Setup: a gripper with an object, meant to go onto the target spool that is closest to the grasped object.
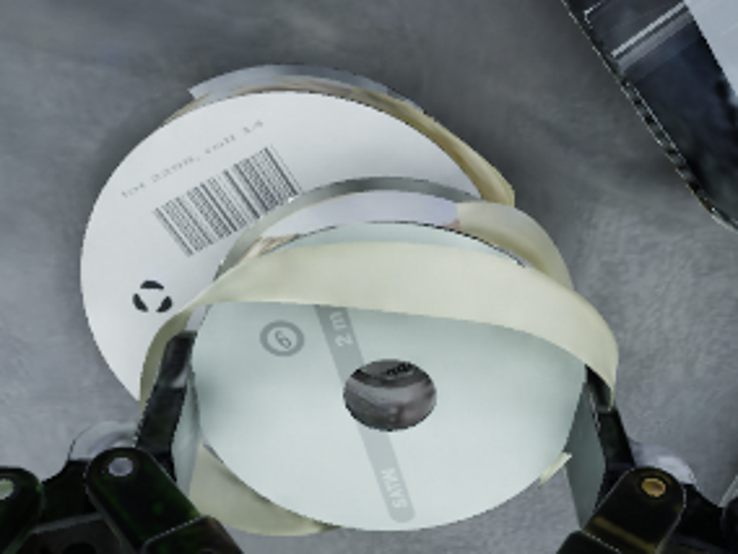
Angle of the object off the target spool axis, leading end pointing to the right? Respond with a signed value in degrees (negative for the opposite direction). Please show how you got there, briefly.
Leading end at x=389, y=341
30 mm back along its center line: x=389, y=428
If it were straight, that would be at x=398, y=420
The difference has a component of 8.5 px to the left
At about 4.96 px/mm, that's 8.5 / 4.96 = 1.7 mm
Its rear end leans asin(1.7 / 30) = 3° that way, so its leading end points to the right
So: 3

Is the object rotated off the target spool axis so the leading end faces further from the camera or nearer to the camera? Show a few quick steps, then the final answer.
If it were straight, the object would be seen about 32° from end-on
It's seen about 36° from end-on
Its rear end leans 36 - 32 = 4° further from the camera, so its leading end points nearer to the camera
So: nearer

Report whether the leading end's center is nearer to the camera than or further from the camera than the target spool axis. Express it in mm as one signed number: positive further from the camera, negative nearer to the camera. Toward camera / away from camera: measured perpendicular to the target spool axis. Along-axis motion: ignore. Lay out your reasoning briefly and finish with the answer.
Leading end at x=389, y=341, target spool at x=300, y=303
Gap along the axis ≈ 10.8 mm
Pushed straight on, it lands at x=387, y=317
Its miss has a component of 16.7 px further from the camera
Scale that way ≈ 3.66 px/mm
Offset = 16.7 / 3.66 = 4.6 mm
So: 4.6
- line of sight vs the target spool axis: 29°
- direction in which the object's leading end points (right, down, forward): [-0.04, -0.58, 0.81]
